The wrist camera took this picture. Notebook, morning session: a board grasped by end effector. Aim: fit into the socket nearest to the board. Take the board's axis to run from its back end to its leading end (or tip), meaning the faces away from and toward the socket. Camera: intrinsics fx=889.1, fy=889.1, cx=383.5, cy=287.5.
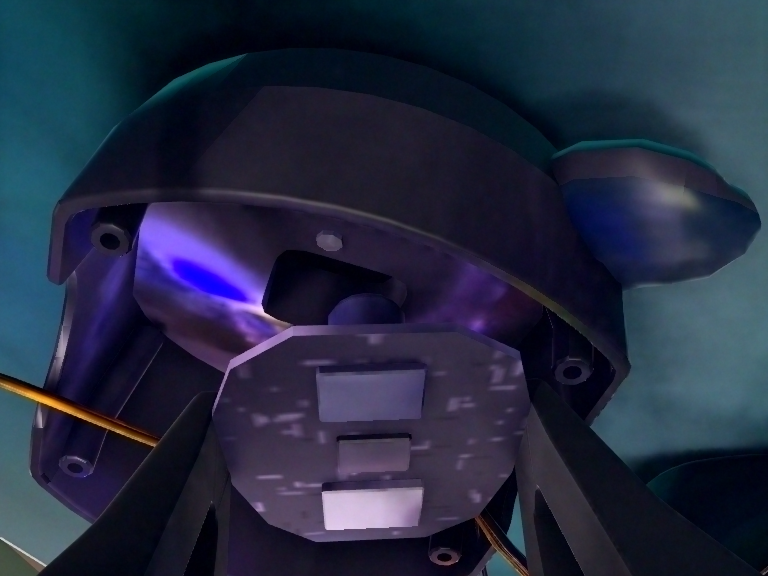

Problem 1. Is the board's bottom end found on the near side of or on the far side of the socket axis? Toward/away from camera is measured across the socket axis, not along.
Near side
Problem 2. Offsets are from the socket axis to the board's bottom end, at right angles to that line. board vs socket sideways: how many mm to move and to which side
5.6 mm, left
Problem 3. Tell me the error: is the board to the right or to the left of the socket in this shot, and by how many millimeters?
To the right, 5.6 millimeters
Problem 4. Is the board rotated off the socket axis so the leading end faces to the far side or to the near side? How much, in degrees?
Far side, 2°
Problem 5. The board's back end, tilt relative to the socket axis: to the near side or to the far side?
Near side
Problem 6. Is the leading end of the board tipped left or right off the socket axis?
Left
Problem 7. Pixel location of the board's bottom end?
(365, 311)
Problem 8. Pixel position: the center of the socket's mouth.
(332, 299)
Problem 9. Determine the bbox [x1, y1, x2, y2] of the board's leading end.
[328, 289, 403, 332]
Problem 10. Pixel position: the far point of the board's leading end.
(361, 332)
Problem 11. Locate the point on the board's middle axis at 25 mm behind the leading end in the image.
(373, 458)
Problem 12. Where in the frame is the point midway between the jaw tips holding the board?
(372, 418)
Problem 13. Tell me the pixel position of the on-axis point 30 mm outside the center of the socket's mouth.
(295, 474)
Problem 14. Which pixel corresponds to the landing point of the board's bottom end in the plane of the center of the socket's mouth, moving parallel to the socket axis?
(367, 302)
